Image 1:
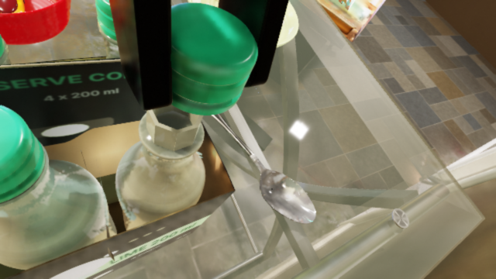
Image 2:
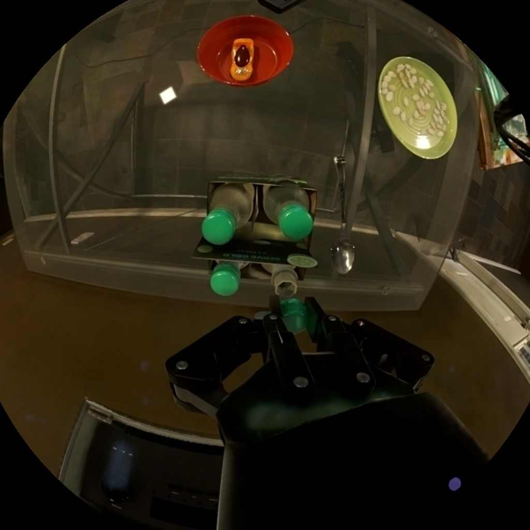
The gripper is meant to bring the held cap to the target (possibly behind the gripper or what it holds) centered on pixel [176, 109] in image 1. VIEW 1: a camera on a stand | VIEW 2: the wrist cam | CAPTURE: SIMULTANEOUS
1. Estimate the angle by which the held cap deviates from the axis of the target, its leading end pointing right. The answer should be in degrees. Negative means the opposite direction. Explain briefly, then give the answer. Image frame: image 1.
Leading end at (199, 81)
10 mm back along its center line: (205, 55)
If it were straight, that would be at (205, 56)
The difference has a component of 0.8 px left
At about 3.93 px/mm, that's 0.8 / 3.93 = 0.2 mm
Its back end leans asin(0.2 / 10) = 1° that way, so its leading end points right
So: 1

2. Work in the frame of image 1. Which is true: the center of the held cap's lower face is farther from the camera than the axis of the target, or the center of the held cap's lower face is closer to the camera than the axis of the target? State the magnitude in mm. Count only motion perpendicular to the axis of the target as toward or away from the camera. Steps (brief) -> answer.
Image 1: leading end at (199, 81), target at (176, 109)
Image 2: leading end at (290, 310), target at (286, 289)
Let g be the gap along the axis, d the offset away from image 1's camera, and s the offset to the right in image 1
s ≈ 4.9 mm
In image 1 it looks 9.2 mm out along the axis: 0.59 g + 0.81 d - 0.03 s = 9.2
In image 2 it looks 17.6 mm out along the axis: 0.61 g - 0.54 d + 0.58 s = 17.6
Solving: g = 20.9 mm, d = -3.7 mm
So: Closer, 3.7 mm
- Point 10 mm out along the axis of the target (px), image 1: (180, 91)
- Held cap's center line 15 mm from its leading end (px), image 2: (292, 322)
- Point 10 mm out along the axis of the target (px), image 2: (287, 296)
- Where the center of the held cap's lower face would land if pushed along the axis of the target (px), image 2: (287, 294)
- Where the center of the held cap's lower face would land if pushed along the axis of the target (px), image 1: (188, 120)
